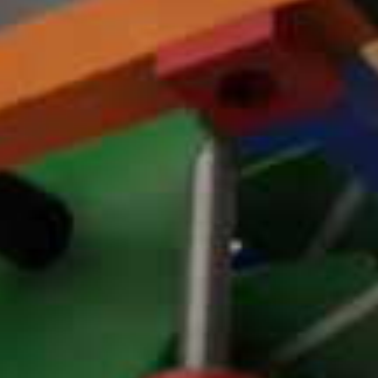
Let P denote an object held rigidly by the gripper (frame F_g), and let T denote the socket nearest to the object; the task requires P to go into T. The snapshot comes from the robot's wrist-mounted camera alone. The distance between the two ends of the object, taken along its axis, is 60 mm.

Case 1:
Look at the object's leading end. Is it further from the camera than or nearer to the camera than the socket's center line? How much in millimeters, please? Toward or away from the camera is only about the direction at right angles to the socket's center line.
0.9 mm nearer
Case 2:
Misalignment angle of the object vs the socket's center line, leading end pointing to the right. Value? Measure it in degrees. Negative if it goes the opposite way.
2
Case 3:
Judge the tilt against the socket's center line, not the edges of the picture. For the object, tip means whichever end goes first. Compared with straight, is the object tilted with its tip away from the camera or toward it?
It's tilted with its tip toward the camera.
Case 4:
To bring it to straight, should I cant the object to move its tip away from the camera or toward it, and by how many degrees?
Tip away from the camera, 3°
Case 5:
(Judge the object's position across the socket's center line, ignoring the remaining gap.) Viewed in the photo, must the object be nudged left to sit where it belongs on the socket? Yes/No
No
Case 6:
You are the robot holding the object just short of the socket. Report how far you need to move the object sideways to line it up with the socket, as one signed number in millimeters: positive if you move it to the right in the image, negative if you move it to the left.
+4.9 mm
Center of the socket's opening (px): (249, 89)
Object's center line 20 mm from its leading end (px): (205, 290)
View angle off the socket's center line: 57°
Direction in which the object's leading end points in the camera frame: [0.00, -0.91, 0.41]
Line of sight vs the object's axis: 63°
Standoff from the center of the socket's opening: 8.8 mm
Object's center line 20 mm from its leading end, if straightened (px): (212, 287)
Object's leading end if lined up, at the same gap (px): (250, 147)
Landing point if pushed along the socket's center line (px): (211, 86)
